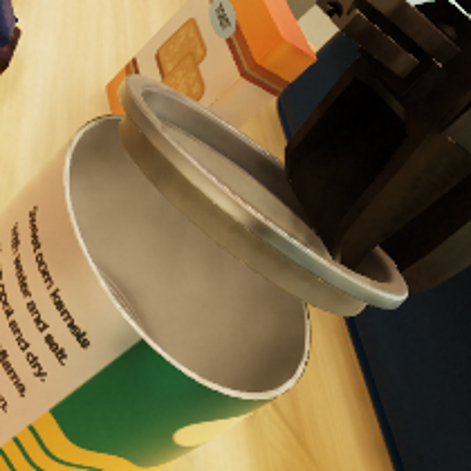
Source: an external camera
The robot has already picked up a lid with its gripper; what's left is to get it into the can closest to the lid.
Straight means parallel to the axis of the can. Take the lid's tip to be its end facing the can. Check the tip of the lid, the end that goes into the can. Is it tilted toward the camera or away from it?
Toward the camera
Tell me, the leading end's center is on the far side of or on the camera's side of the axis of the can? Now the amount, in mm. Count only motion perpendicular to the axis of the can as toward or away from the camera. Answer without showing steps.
3.1 mm to the far side
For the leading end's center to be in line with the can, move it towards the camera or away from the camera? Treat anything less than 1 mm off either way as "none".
towards
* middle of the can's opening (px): (195, 239)
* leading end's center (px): (237, 209)
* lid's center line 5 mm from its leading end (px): (252, 190)
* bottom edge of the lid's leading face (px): (360, 309)
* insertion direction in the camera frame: [-0.63, 0.64, 0.44]
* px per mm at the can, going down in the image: 5.1
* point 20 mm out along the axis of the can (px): (265, 181)
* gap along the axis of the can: 9.9 mm
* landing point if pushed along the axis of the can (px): (203, 237)
